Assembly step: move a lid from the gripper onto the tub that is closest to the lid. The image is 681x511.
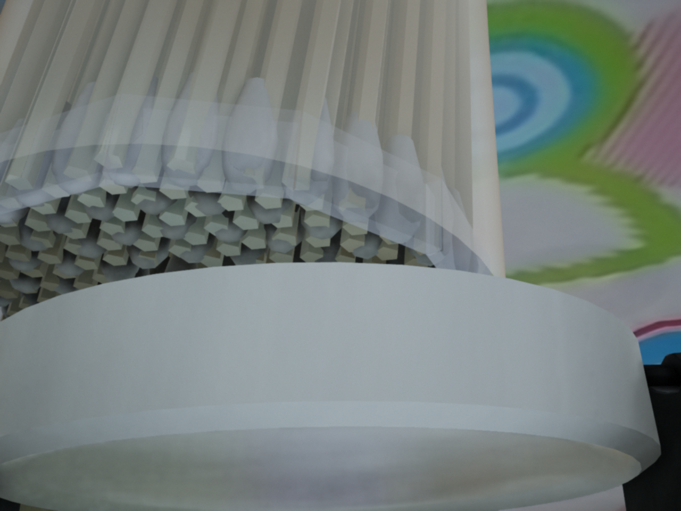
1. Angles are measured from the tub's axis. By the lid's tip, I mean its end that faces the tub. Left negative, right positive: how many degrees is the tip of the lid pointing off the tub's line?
-6°
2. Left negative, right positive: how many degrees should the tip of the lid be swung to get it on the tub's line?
6°
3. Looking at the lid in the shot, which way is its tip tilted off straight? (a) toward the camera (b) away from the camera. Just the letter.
a
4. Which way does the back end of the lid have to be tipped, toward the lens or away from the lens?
Toward the lens
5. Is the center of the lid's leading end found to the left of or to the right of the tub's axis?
right
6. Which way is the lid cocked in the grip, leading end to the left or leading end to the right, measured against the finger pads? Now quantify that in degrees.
right, 1°
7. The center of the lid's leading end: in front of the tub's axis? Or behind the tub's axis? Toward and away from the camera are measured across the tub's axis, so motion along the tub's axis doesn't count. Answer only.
in front
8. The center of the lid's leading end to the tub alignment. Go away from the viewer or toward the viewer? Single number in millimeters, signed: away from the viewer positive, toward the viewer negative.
3
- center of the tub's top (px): (222, 329)
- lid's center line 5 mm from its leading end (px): (315, 442)
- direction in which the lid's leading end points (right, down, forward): [-0.03, -0.91, 0.41]
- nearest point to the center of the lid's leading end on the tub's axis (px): (213, 388)
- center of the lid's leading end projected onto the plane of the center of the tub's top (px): (318, 324)
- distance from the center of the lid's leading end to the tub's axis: 10 mm
